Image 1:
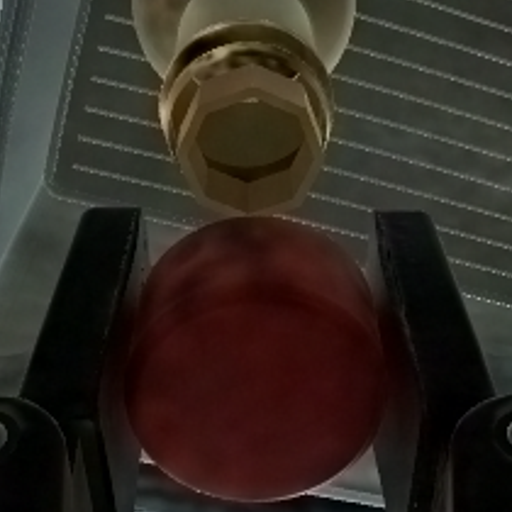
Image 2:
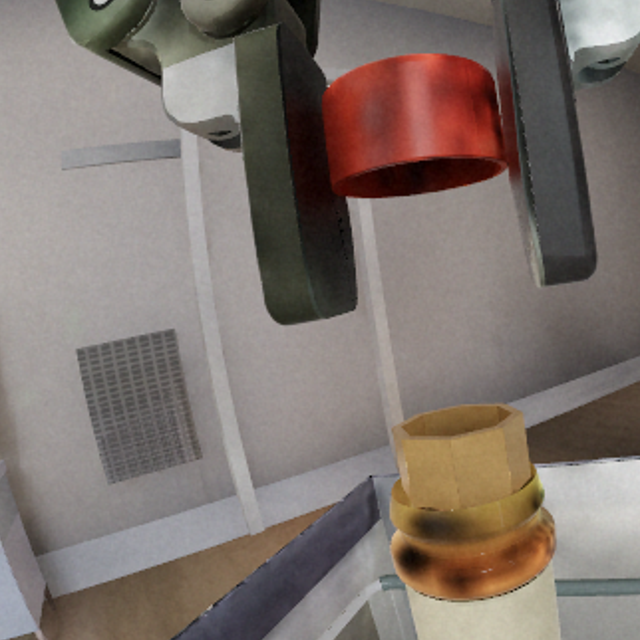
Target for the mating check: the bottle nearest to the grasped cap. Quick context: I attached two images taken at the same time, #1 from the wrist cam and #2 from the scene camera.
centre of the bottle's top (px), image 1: [250, 157]
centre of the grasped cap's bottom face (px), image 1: [256, 324]
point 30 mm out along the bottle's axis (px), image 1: [252, 269]
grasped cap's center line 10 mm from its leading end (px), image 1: [258, 382]
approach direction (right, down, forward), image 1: [-0.06, -0.54, 0.84]
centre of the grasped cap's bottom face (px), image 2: [420, 179]
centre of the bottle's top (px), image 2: [455, 420]
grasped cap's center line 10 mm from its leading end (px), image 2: [411, 111]
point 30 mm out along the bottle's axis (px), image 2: [425, 216]
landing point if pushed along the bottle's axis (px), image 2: [456, 426]
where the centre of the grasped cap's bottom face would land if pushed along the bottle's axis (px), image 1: [252, 182]
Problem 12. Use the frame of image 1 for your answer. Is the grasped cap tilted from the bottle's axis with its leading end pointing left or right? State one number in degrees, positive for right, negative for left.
-0.1
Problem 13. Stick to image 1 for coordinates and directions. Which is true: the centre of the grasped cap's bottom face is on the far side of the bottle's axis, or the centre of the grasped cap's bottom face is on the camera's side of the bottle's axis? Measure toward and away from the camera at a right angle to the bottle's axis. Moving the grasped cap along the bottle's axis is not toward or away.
far side
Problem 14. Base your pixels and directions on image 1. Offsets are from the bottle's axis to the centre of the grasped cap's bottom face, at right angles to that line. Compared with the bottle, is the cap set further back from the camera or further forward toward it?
Further back
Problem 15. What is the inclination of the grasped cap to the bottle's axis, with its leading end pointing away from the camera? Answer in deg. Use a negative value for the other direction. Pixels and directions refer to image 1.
+0.3
